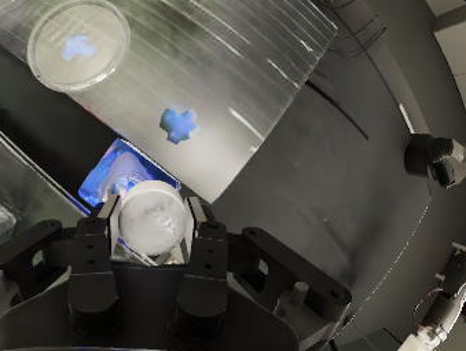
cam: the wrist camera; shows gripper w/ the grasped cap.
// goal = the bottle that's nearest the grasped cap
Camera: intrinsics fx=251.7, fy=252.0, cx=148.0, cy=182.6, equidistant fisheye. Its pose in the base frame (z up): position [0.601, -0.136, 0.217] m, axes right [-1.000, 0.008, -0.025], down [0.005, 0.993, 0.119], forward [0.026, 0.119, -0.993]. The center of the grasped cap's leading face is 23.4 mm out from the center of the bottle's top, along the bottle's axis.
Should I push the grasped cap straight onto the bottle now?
No. Swing the grasped cap's rear end 5° up in the image, pivoting on its leading end. Shift the grasped cap 20.1 mm left and 2.3 mm up in the image. Then slide it straight on.
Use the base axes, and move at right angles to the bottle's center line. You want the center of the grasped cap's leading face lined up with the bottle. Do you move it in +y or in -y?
-y
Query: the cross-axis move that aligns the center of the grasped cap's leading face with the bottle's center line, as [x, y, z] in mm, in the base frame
[20.1, -2.4, 0.0]
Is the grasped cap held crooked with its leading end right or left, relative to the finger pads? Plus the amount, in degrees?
Left, 1°
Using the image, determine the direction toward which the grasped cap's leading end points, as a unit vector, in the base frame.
[0.01, -0.09, -1.00]
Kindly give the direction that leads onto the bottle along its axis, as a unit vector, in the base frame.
[0.00, 0.00, -1.00]
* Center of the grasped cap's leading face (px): [152, 211]
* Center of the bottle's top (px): [125, 200]
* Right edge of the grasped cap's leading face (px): [184, 211]
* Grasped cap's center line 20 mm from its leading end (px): [152, 222]
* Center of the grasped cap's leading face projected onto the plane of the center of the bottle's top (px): [153, 204]
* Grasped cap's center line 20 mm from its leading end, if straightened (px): [152, 219]
